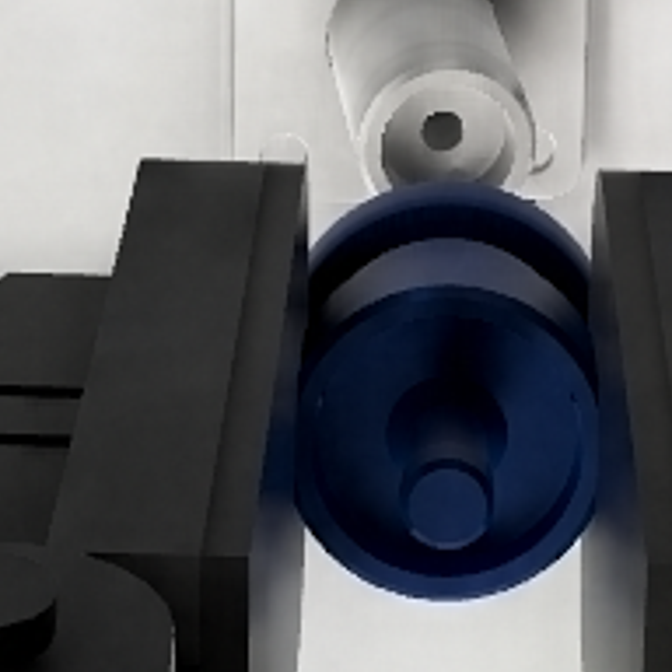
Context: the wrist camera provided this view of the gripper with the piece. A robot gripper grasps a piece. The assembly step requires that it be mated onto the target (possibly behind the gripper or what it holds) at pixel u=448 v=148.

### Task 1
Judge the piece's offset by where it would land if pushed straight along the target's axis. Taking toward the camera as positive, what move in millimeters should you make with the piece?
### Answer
2.6 mm

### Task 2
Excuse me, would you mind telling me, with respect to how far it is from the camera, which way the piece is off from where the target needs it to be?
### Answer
Too far from the camera

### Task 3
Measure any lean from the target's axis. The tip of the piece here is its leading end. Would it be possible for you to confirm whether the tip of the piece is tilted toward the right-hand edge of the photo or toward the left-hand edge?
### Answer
It is tilted toward the right-hand edge.

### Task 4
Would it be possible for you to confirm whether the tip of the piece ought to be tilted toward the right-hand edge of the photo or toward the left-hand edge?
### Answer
It ought to be tilted toward the left-hand edge.

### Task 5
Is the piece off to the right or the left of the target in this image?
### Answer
The left

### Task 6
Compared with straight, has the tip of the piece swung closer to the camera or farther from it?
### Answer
farther

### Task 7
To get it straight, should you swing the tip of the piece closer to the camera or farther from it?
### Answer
closer
